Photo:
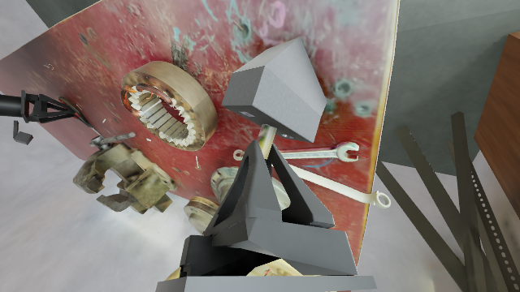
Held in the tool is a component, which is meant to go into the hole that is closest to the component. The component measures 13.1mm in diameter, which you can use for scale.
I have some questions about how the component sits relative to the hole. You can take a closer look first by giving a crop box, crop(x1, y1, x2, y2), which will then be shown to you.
crop(210, 90, 310, 190)
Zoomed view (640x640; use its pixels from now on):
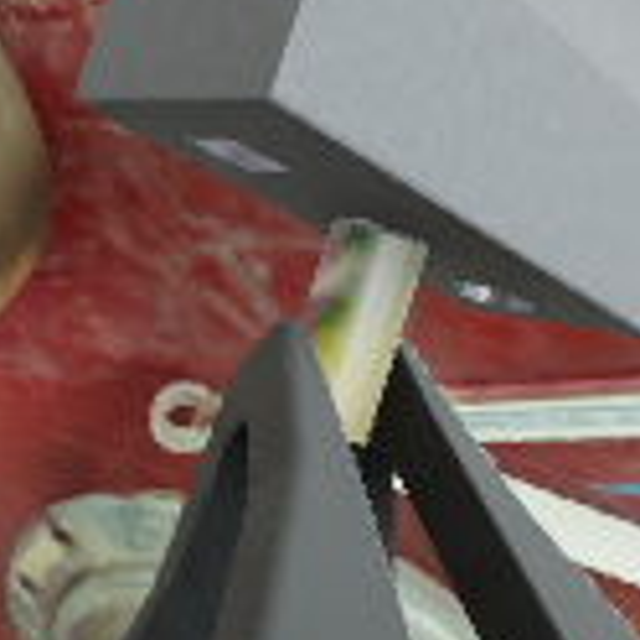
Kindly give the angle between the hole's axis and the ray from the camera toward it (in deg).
78
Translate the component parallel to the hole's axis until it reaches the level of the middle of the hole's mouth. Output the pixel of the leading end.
(383, 223)
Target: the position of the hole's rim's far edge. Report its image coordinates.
(378, 244)
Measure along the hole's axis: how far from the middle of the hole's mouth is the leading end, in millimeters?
2.2 mm
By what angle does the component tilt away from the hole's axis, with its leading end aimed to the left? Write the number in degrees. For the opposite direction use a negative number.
0
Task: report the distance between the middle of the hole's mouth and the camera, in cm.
16.4 cm
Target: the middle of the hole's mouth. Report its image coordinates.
(380, 235)
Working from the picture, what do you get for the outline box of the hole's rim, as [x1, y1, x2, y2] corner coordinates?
[334, 217, 427, 252]
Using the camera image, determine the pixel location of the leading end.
(378, 239)
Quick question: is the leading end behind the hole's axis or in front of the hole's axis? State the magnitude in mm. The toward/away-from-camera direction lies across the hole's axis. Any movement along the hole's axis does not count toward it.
Unclear from this view: somewhere between 17.0 mm in front and 2.0 mm in front. A closer look or another angle would help.
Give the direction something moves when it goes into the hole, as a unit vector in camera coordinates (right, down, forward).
[0.30, -0.95, 0.08]
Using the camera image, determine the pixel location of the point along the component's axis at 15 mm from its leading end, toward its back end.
(345, 344)
